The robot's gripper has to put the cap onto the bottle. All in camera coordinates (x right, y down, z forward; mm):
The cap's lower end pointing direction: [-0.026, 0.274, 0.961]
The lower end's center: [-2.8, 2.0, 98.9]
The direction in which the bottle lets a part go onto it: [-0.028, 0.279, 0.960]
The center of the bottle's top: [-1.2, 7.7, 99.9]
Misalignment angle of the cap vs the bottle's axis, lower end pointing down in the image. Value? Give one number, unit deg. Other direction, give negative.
-0.3
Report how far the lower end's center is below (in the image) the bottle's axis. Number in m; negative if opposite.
-0.005
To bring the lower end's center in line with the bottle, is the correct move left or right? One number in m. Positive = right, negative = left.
0.002
